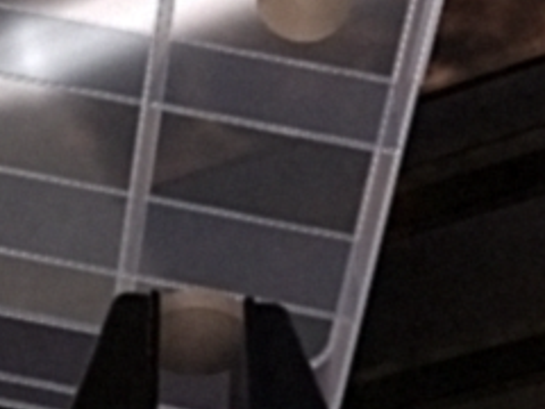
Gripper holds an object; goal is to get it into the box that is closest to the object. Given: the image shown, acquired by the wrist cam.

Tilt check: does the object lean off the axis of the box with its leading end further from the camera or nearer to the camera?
Nearer

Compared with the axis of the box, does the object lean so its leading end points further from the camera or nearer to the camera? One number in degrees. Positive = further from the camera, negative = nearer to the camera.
-15

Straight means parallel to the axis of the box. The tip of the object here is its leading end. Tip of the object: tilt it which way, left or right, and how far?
10° to the right

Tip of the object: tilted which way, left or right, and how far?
10° to the left

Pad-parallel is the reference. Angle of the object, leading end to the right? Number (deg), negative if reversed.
-1

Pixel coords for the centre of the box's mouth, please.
(254, 215)

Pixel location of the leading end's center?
(197, 315)

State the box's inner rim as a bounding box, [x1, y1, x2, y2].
[123, 106, 394, 318]

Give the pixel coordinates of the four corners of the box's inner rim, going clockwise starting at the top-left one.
(146, 106), (394, 154), (354, 318), (123, 272)

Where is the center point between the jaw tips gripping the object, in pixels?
(197, 325)

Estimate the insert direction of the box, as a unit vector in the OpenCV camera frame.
[0.12, -0.45, 0.88]

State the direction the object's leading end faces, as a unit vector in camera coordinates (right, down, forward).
[0.00, -0.69, 0.72]

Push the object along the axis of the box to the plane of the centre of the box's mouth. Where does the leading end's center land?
(221, 212)
